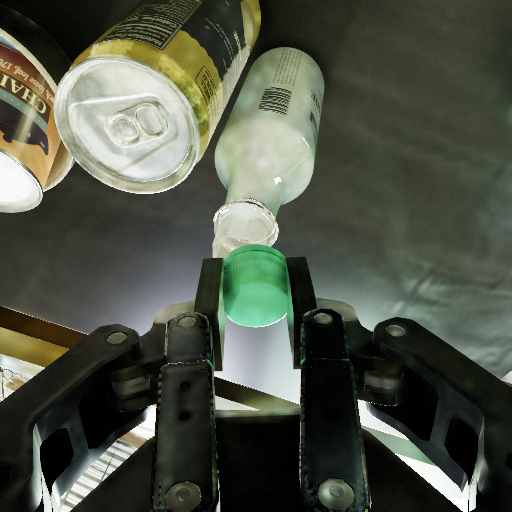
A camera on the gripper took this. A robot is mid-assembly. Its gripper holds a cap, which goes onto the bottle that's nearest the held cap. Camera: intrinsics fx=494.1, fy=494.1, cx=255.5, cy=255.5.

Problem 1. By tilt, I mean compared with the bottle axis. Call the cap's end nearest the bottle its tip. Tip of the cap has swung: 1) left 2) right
1

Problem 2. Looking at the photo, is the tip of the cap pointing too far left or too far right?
It's pointing too far left.

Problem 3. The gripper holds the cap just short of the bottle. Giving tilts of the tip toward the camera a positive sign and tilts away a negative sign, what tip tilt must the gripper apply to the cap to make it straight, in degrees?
+3°

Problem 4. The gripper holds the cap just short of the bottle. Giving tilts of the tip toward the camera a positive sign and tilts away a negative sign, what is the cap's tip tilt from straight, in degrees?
-3°

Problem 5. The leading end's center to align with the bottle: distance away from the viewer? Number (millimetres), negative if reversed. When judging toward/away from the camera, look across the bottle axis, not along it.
0

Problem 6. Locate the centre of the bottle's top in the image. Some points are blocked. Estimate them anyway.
(237, 255)

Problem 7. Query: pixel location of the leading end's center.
(255, 269)

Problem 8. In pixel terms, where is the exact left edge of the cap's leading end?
(222, 264)

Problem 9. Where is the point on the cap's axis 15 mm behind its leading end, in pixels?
(255, 298)

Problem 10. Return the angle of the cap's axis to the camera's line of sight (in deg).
43°

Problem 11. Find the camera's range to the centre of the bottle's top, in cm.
18.8 cm

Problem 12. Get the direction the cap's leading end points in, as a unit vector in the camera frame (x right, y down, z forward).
[-0.01, -0.66, 0.75]

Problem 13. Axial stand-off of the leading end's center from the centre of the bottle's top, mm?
5 mm

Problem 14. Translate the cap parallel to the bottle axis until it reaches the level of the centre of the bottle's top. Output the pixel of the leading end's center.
(257, 260)

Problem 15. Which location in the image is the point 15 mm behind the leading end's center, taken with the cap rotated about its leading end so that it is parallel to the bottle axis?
(248, 298)

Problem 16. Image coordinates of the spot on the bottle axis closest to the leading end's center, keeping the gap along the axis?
(235, 264)
